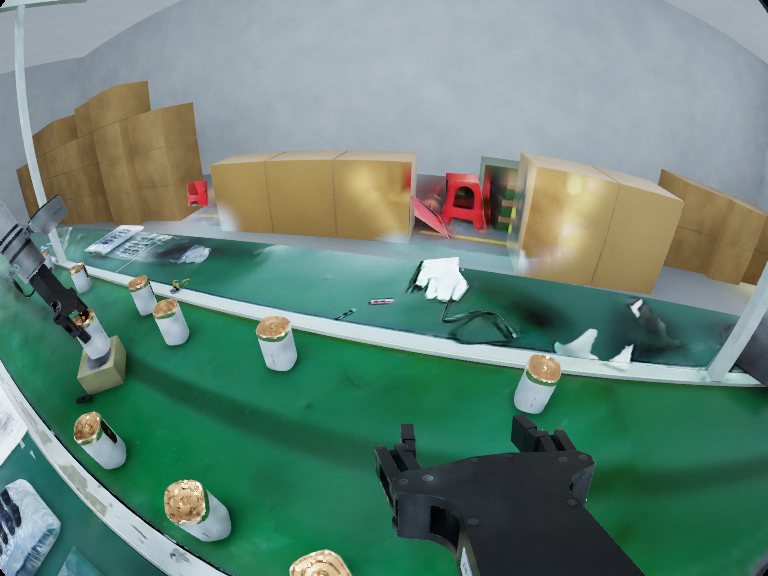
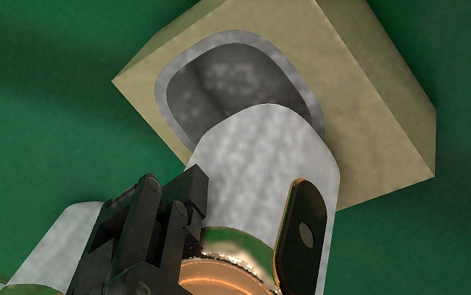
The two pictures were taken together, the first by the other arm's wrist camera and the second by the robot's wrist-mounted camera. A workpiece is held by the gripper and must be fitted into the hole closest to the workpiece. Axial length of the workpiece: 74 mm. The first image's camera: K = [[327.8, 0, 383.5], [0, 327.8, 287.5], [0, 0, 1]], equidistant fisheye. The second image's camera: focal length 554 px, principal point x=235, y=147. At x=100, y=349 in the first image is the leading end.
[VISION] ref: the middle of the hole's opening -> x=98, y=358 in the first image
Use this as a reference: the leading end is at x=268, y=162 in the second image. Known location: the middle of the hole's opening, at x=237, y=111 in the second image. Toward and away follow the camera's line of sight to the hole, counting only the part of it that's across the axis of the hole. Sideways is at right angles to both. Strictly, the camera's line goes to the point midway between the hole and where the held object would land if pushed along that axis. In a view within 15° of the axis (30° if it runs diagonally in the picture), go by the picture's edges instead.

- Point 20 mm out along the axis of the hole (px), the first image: x=93, y=350
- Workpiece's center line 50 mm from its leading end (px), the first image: x=87, y=328
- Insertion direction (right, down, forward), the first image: [0.00, 0.83, 0.55]
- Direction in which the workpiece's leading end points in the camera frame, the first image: [0.05, 0.83, 0.56]
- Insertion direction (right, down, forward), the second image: [0.29, -0.58, 0.76]
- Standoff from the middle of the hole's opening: 1.8 mm
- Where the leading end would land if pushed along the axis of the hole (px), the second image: x=269, y=159
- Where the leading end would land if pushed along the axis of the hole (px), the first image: x=101, y=350

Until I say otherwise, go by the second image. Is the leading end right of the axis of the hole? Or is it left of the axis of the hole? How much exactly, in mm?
Right, 18.4 mm

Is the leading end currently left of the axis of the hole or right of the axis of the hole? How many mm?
Right, 18.4 mm

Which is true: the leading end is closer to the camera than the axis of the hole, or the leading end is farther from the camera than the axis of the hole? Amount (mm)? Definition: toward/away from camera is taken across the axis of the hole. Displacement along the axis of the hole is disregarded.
Farther, 14.3 mm

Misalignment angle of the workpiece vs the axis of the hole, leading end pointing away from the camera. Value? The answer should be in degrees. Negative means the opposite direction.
2

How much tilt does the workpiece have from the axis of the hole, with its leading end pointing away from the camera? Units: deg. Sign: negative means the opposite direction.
2

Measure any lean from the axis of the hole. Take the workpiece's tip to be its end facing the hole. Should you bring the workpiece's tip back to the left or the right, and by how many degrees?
The right, 2°

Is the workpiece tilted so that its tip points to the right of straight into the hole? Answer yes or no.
no
